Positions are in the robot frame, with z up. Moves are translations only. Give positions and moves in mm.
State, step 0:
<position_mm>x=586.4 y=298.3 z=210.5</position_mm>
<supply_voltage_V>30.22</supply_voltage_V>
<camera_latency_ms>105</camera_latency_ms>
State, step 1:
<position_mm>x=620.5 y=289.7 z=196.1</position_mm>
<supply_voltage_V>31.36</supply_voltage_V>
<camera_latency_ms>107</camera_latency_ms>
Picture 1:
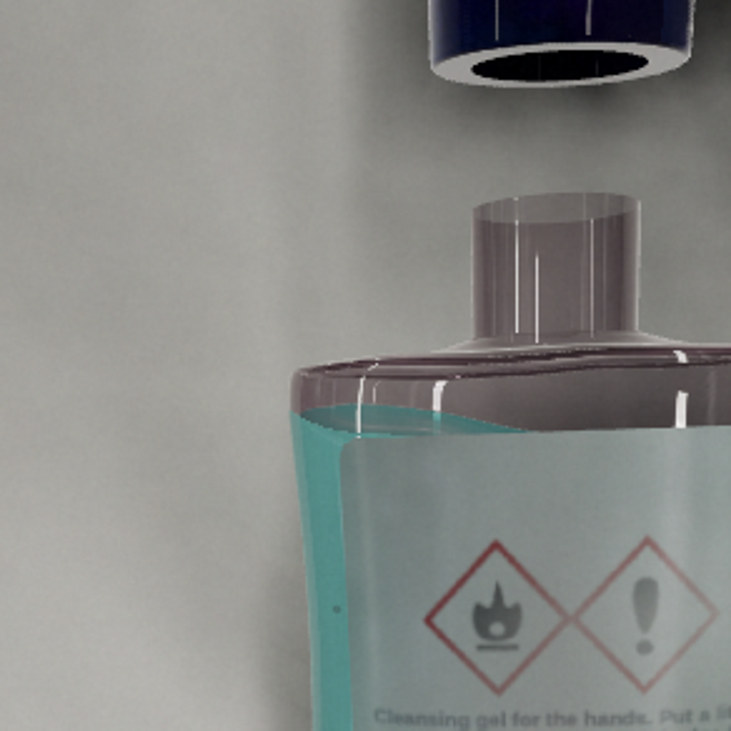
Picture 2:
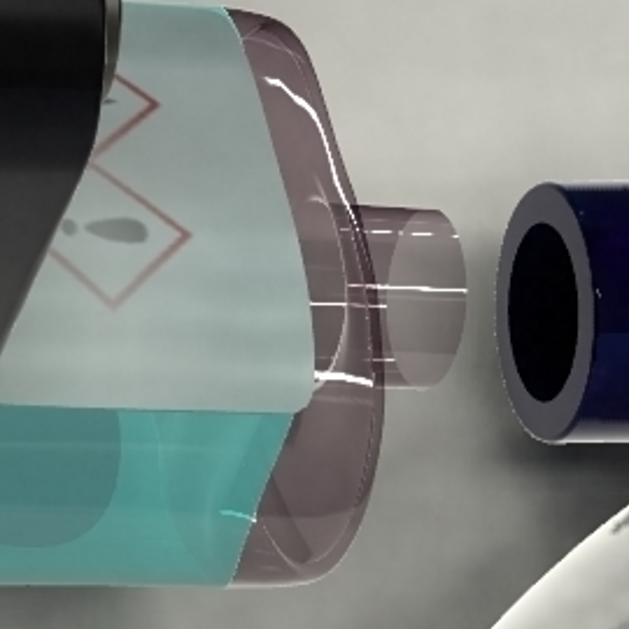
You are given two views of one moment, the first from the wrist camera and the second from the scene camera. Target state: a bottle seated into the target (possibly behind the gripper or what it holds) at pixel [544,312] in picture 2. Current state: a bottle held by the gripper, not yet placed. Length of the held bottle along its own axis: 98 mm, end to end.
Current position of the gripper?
x=620.5 y=289.7 z=196.1
